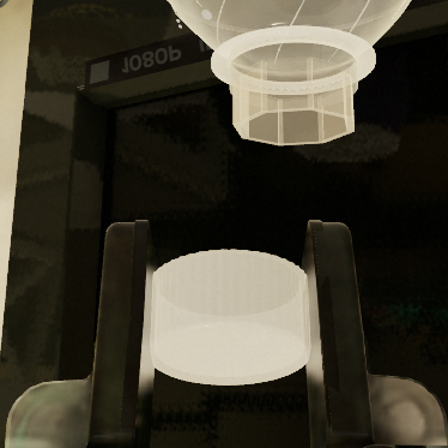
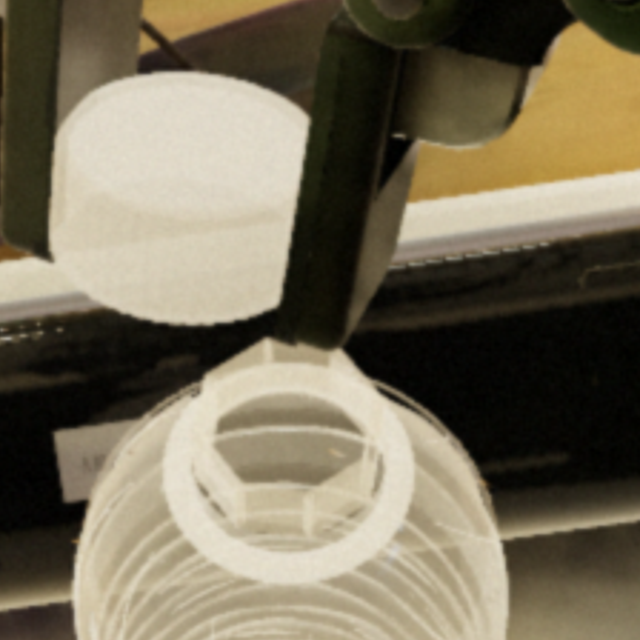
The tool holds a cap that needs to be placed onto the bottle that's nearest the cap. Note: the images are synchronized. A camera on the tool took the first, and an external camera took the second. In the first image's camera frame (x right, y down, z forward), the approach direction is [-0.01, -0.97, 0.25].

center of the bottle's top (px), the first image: (295, 128)
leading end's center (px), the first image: (229, 287)
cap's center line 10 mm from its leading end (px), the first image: (229, 339)
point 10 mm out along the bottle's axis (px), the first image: (296, 178)
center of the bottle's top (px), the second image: (288, 418)
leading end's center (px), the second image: (181, 243)
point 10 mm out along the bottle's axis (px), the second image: (288, 375)
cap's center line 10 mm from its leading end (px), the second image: (189, 166)
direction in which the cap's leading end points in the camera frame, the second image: [-0.02, 0.74, 0.67]
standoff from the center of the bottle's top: 30.1 mm
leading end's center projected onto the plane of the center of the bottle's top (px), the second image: (193, 387)
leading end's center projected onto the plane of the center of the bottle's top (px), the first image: (229, 127)
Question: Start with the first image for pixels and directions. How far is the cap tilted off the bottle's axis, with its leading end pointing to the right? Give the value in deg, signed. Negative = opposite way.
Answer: -1
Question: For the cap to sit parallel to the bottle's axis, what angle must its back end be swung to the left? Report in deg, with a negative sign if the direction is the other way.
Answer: +1
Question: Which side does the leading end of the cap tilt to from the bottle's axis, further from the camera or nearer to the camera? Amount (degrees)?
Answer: 20 degrees further
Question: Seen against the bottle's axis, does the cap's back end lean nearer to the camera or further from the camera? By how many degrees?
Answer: 20 degrees nearer
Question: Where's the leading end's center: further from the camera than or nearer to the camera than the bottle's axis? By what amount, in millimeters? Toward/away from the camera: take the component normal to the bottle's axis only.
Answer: 0.5 mm nearer
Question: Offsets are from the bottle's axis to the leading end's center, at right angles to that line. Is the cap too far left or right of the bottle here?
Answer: left
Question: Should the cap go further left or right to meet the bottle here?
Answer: right
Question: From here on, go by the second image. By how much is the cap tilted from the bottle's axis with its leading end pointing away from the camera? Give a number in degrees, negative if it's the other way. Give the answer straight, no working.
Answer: -18
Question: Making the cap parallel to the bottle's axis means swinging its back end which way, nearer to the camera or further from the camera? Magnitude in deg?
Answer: 18 degrees nearer
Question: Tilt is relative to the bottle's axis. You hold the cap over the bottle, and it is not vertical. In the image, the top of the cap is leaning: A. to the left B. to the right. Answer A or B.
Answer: B
